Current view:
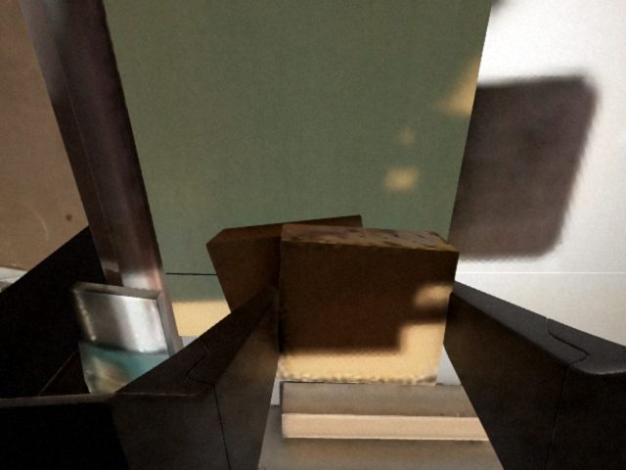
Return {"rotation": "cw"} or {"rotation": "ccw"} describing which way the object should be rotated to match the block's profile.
{"rotation": "ccw"}
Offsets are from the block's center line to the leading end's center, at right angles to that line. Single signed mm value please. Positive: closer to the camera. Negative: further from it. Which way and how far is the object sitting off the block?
3.1
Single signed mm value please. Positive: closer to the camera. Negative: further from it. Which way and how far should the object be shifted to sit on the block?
-3.1
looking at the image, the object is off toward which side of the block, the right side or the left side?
the right side
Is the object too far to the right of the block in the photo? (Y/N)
Y
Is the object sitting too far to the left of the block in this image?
No
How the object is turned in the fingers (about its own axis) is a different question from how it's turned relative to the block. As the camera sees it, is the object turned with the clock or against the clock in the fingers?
with
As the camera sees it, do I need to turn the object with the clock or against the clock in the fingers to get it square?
against
